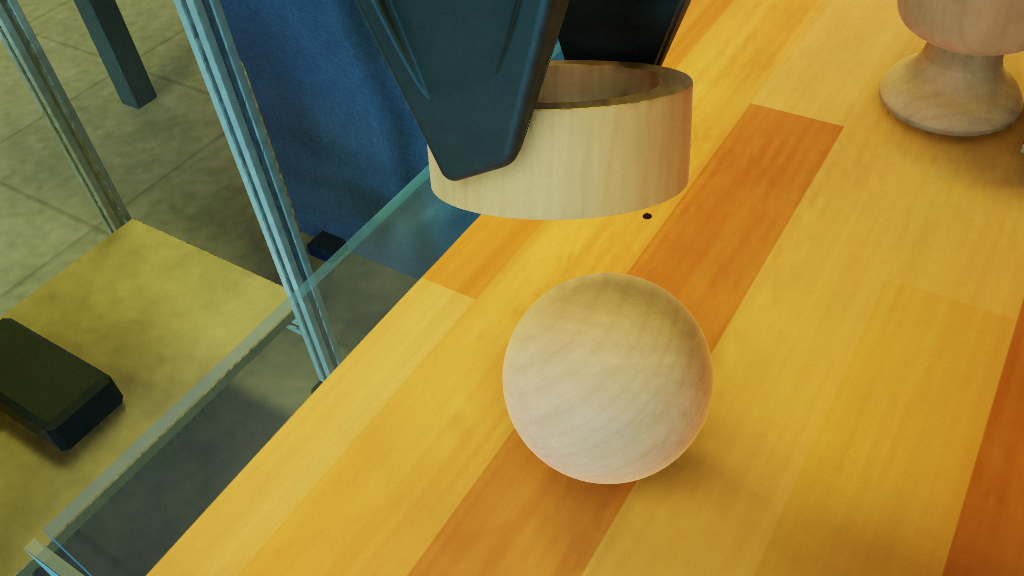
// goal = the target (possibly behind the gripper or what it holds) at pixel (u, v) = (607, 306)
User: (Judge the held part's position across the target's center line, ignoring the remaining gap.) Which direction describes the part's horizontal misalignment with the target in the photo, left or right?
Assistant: Left
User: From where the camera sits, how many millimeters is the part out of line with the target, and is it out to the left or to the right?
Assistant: 7.7 mm, to the left
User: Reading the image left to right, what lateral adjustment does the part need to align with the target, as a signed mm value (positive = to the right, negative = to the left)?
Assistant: +7.7 mm
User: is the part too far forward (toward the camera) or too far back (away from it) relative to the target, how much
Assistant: too far back, 4.1 mm
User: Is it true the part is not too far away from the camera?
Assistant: No
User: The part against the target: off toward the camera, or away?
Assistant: away
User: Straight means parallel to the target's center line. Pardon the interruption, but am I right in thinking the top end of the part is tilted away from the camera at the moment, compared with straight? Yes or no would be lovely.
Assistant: Yes
